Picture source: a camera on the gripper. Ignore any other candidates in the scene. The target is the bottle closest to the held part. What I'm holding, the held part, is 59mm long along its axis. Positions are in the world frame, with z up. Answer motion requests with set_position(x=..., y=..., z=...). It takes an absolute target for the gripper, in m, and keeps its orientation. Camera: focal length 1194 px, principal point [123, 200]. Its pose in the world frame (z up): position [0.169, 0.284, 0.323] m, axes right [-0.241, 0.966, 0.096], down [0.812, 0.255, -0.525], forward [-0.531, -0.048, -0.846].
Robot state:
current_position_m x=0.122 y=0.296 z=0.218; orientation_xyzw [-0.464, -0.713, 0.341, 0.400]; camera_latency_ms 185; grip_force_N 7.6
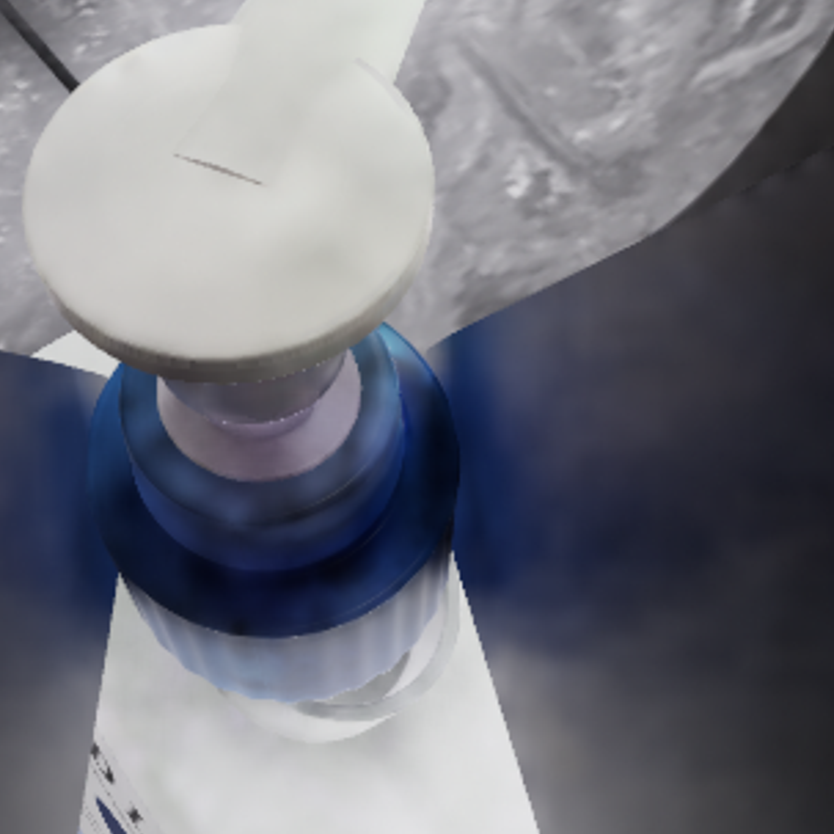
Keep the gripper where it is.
set_position(x=0.122, y=0.296, z=0.218)
